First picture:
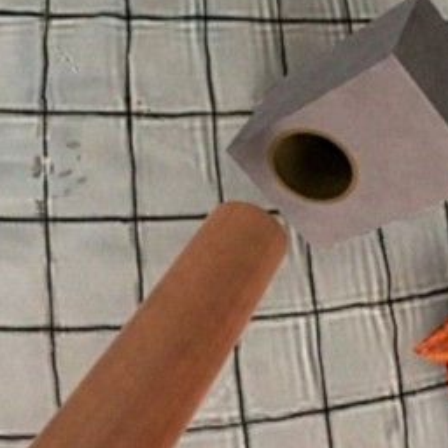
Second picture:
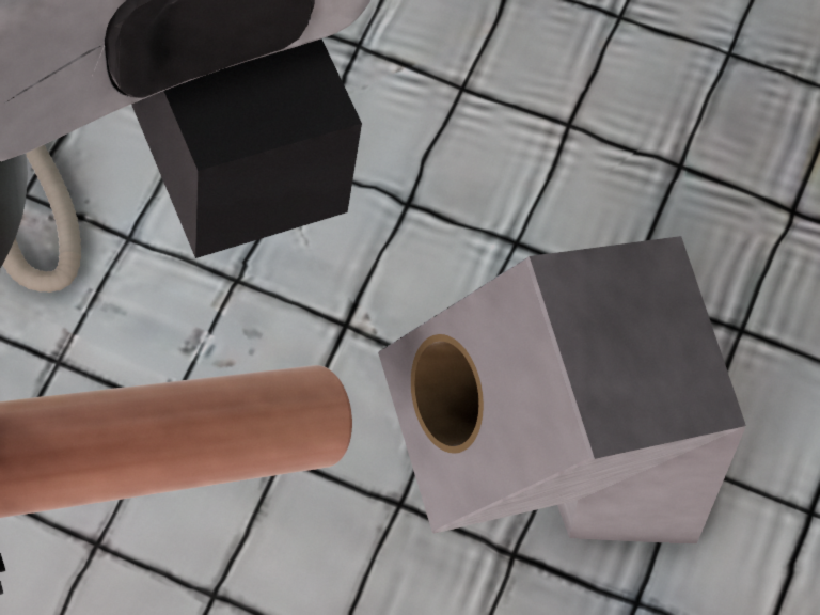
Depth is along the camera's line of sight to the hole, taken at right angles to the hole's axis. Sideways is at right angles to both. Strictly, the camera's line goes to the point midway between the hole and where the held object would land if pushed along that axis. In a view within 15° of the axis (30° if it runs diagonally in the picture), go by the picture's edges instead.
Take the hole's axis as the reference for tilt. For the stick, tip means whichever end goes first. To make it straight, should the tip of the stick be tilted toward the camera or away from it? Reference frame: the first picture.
The tip should be tilted 3° toward the camera.
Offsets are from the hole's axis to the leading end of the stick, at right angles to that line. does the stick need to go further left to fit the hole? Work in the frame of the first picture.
no
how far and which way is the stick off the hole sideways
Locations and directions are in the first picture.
6.6 mm left
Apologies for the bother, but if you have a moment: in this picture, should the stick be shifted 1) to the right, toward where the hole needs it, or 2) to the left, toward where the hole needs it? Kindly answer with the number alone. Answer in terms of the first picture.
1
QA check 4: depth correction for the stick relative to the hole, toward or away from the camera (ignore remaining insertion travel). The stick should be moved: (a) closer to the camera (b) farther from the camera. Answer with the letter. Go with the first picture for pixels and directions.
a
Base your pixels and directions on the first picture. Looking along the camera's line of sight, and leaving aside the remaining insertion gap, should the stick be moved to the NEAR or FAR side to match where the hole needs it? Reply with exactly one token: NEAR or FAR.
NEAR
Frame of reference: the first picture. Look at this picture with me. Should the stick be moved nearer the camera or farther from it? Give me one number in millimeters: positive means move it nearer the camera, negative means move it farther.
+8.6 mm
